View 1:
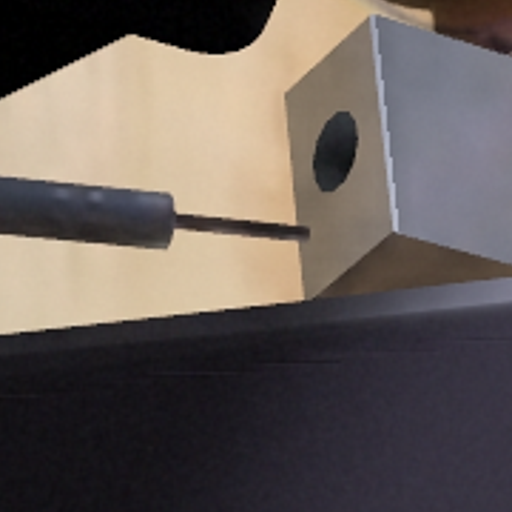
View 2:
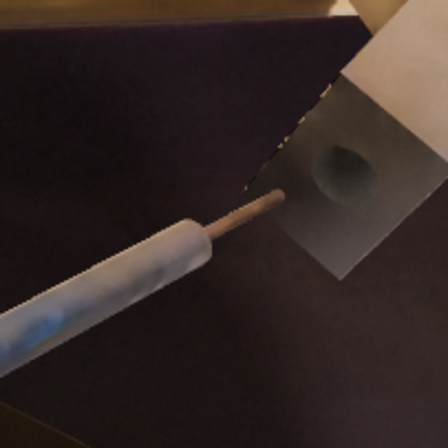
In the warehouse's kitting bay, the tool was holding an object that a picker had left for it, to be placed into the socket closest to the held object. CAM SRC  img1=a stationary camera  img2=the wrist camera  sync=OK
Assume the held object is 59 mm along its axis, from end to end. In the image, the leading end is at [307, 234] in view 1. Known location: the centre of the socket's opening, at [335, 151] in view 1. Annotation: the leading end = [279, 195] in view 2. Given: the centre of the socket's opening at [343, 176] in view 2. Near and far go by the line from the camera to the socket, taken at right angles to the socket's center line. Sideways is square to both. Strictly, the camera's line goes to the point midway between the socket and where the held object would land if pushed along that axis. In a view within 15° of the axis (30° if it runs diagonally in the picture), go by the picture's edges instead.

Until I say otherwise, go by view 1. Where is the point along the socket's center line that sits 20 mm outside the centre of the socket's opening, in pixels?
[162, 102]
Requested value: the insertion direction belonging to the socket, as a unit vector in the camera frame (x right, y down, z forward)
[0.80, 0.23, 0.56]
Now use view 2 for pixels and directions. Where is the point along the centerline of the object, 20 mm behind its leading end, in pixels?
[158, 260]
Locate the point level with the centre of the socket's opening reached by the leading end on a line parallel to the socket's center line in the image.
[285, 188]
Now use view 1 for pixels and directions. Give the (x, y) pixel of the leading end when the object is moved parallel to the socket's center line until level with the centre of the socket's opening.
[319, 237]
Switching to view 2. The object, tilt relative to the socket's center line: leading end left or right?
right
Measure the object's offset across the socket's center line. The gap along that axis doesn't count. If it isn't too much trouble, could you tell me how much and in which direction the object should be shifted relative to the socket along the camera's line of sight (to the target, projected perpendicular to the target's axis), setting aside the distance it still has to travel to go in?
8 mm toward the camera
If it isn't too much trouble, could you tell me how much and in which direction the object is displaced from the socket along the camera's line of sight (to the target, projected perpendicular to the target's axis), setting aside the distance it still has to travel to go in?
8 mm away from the camera
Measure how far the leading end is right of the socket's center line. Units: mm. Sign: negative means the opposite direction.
-4
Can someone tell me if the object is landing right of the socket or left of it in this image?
It's landing left of it.
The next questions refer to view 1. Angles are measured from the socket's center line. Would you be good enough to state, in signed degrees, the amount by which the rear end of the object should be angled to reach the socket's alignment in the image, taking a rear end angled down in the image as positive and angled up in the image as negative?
-9°
